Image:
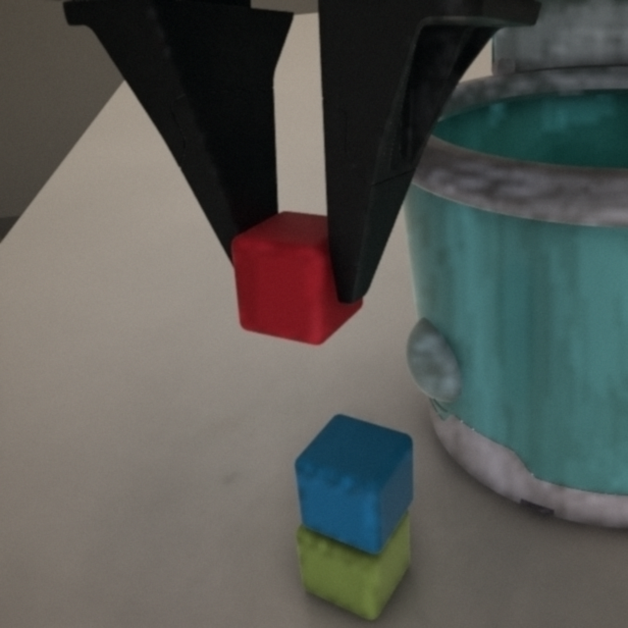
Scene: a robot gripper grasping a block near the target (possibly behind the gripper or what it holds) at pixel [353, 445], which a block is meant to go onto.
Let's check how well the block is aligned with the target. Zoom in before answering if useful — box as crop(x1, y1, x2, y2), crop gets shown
crop(120, 230, 490, 600)
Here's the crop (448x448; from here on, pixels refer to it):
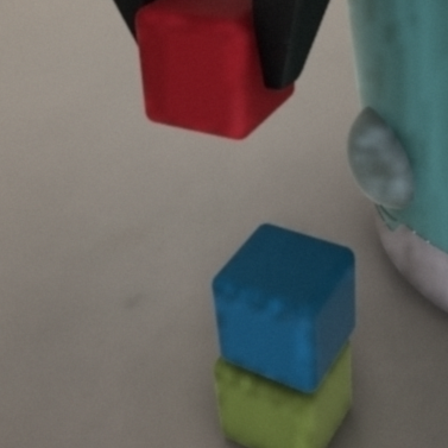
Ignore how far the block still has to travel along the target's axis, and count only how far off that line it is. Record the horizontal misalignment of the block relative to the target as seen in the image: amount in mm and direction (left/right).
10.8 mm left
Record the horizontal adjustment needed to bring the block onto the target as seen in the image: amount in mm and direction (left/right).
10.8 mm right
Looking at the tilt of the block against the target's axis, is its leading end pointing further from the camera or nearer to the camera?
Nearer
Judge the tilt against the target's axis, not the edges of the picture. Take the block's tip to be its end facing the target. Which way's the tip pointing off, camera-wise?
Toward the camera.
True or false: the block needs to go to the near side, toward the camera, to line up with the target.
True
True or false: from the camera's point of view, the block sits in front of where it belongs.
False
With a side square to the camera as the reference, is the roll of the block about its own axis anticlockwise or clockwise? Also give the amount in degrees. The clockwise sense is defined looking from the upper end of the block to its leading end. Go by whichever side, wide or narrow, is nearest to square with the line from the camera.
Clockwise, 31 degrees
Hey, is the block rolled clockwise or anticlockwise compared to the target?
Anticlockwise
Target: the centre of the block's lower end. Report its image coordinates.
(222, 110)
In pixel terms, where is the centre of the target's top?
(283, 261)
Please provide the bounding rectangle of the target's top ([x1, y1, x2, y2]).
[209, 218, 355, 312]
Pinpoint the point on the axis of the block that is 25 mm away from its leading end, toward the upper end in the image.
(215, 1)
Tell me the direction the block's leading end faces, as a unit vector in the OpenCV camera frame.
[0.05, 0.90, 0.43]
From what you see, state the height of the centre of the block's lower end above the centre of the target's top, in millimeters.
37.1 mm
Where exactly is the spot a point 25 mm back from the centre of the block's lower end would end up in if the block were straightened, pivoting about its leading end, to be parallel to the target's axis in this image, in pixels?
(211, 4)
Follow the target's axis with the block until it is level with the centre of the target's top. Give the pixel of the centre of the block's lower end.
(236, 243)
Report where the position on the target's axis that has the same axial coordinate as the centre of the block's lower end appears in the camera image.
(273, 125)
